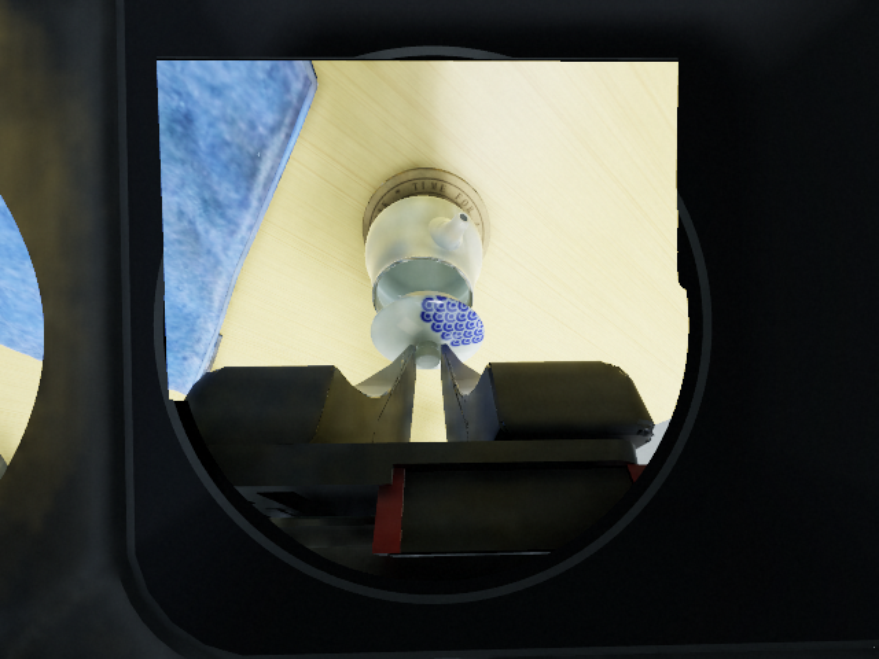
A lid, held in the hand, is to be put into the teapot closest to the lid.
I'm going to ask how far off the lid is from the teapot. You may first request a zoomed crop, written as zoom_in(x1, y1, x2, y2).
zoom_in(310, 240, 500, 430)
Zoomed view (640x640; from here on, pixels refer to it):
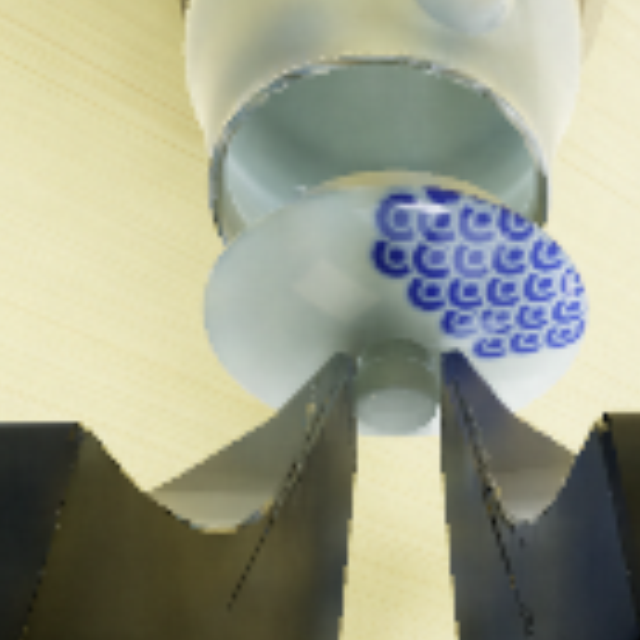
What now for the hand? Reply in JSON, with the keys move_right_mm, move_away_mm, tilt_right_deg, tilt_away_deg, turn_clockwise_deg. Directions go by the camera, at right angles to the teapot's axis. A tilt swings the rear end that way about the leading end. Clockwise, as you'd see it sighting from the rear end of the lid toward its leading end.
{"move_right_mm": -3.2, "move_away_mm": -3.4, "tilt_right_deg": 0, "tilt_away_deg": -5, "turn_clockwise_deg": 0}
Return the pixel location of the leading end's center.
(397, 279)
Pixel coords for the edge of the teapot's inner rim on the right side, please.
(540, 211)
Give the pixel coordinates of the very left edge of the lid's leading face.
(247, 276)
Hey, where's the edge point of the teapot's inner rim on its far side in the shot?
(379, 320)
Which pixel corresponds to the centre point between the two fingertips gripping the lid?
(394, 343)
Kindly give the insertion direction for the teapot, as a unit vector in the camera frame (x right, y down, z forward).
[-0.02, -0.70, 0.72]
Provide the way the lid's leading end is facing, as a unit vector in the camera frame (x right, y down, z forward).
[-0.01, -0.75, 0.66]
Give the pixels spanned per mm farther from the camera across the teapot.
4.3
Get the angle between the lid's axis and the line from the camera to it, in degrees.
47.5
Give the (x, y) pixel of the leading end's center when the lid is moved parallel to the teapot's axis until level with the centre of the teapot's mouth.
(397, 222)
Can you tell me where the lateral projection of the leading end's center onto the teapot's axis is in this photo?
(378, 264)
